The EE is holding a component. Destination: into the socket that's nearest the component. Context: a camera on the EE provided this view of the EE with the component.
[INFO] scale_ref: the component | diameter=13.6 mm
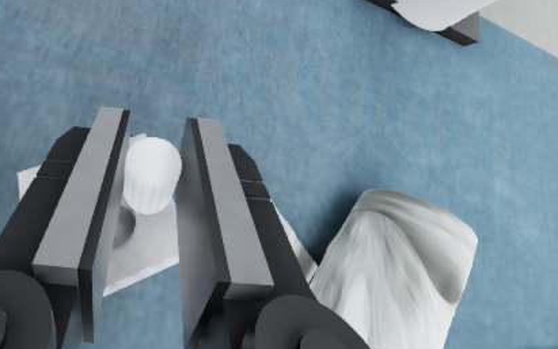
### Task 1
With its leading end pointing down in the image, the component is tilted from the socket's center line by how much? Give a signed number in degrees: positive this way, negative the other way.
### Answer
6
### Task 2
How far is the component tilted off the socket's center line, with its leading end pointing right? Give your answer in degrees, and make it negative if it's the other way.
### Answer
-4
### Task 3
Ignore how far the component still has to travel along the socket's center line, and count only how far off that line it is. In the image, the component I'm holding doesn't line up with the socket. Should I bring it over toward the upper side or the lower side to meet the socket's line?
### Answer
lower
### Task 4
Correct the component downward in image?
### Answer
Yes
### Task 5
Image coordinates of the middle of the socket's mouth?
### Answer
(109, 221)
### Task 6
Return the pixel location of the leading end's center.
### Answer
(147, 192)
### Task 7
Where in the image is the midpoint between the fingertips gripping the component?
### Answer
(154, 163)
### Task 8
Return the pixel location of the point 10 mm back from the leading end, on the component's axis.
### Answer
(150, 175)
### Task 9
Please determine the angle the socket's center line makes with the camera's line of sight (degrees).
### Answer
15
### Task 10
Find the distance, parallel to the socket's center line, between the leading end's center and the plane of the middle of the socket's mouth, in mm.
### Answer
24.3 mm
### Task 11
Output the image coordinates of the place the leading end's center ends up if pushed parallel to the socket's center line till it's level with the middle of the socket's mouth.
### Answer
(146, 214)
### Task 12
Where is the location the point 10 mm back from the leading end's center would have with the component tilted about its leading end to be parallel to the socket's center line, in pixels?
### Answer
(147, 178)
